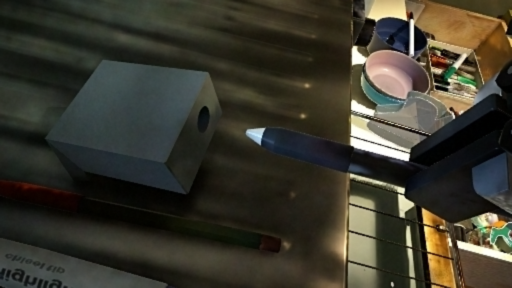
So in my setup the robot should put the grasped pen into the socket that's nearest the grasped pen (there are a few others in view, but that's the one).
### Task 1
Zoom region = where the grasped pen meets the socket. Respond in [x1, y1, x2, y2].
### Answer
[150, 10, 350, 210]
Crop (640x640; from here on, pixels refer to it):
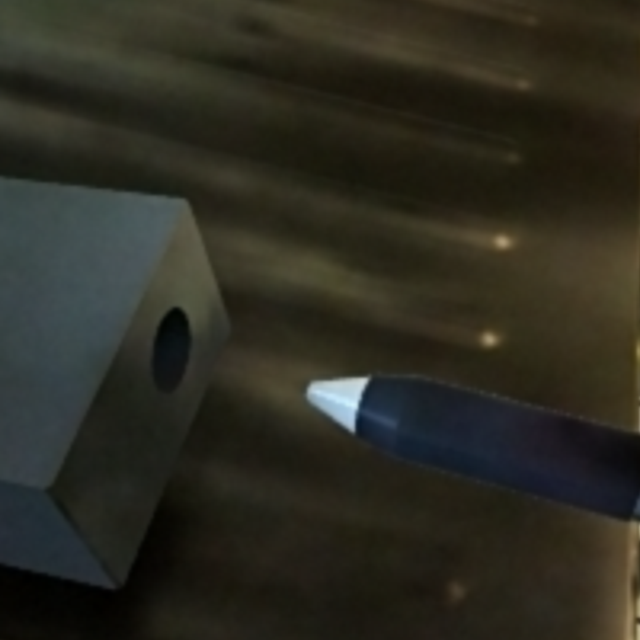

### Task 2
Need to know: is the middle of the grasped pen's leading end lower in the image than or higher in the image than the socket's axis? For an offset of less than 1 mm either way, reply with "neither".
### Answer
lower

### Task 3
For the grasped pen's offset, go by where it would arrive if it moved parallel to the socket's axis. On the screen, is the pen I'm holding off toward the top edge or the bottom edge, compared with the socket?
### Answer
bottom

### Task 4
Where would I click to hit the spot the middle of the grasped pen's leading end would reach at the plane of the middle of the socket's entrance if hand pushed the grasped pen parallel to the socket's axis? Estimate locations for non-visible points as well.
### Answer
x=171, y=368

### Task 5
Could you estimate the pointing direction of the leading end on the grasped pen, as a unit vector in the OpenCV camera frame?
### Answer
[-0.93, -0.26, 0.27]

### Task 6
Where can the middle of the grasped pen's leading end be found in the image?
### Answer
x=309, y=391

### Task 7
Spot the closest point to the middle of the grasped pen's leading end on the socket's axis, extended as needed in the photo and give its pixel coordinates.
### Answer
x=311, y=373

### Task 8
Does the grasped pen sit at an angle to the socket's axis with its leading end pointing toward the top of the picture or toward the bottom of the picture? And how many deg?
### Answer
5° up

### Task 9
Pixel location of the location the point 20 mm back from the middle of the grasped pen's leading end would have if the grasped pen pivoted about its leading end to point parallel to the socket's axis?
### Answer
x=457, y=415

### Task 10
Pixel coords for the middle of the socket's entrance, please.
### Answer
x=172, y=351

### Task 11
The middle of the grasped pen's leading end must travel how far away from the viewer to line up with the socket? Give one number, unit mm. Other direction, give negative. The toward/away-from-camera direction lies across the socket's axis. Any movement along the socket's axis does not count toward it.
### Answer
-0.6

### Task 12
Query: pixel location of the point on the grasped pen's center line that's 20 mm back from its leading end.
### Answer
x=453, y=429

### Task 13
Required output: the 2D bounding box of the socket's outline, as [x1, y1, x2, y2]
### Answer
[151, 307, 190, 394]

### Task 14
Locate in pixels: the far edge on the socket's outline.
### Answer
x=189, y=354
